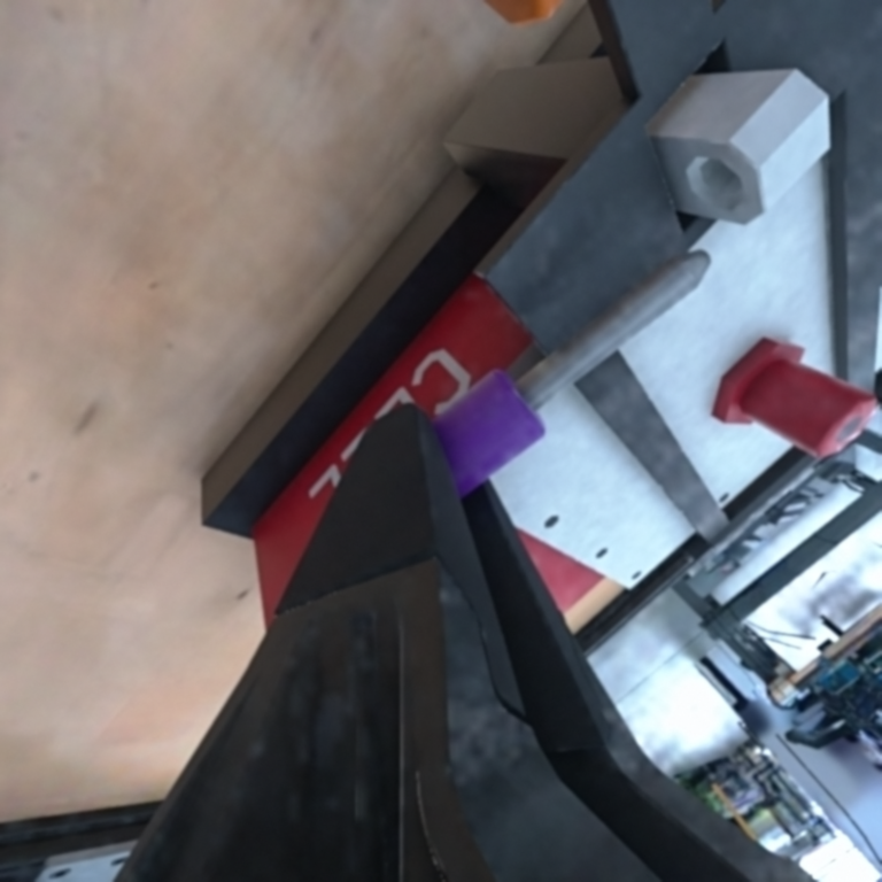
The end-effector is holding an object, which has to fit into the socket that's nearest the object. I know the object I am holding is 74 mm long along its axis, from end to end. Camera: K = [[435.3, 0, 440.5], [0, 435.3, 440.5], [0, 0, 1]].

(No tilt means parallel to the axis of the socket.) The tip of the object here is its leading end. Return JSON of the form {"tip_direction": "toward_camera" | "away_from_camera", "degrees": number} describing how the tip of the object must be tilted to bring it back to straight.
{"tip_direction": "away_from_camera", "degrees": 5.2}

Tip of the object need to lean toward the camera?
No

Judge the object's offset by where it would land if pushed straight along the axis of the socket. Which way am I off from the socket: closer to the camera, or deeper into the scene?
Closer to the camera.

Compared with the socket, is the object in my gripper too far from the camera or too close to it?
It's too close to the camera.

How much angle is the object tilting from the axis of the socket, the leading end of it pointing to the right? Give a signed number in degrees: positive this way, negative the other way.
8.1

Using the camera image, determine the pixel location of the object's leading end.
(706, 254)

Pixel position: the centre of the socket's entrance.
(715, 184)

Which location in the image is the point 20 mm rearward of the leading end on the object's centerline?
(593, 343)

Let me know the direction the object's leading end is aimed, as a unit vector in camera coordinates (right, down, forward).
[0.75, -0.60, -0.29]

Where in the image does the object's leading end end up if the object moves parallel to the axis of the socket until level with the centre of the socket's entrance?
(765, 195)
